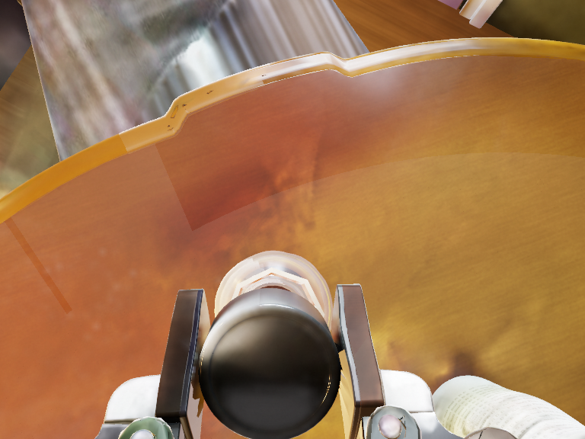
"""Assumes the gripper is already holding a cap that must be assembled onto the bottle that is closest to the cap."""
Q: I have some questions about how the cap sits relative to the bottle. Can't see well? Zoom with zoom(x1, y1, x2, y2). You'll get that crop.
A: zoom(130, 139, 430, 439)
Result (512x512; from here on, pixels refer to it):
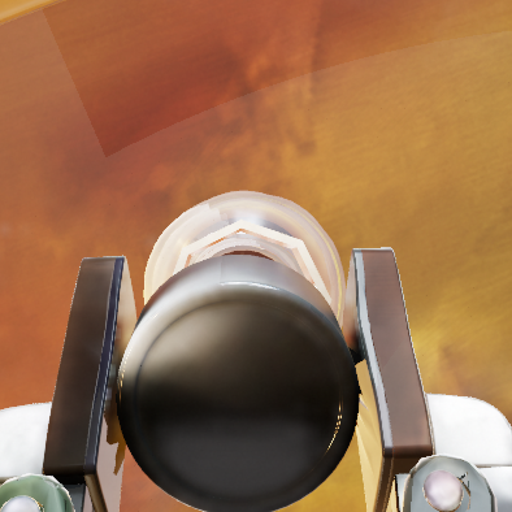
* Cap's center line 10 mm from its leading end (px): (238, 381)
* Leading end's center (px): (237, 357)

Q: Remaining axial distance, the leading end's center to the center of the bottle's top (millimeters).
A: Unclear when looking along the axis: roughly 0 to 12 mm. A side view would help.
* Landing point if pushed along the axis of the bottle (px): (237, 352)
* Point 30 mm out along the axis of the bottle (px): (247, 315)
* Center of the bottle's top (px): (245, 305)
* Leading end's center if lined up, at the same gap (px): (245, 307)
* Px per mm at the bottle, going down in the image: 5.8

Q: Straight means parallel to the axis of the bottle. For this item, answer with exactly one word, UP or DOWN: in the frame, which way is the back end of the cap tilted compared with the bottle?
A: DOWN

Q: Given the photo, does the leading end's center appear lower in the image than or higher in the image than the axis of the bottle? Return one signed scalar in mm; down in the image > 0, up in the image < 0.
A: 8

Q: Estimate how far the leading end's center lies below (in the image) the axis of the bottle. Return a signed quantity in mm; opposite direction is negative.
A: 8
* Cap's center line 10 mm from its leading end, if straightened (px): (237, 364)

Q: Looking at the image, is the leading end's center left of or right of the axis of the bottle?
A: Left

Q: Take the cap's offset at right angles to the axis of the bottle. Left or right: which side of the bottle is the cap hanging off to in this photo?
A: left
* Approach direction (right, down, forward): [-0.05, 0.15, 0.99]
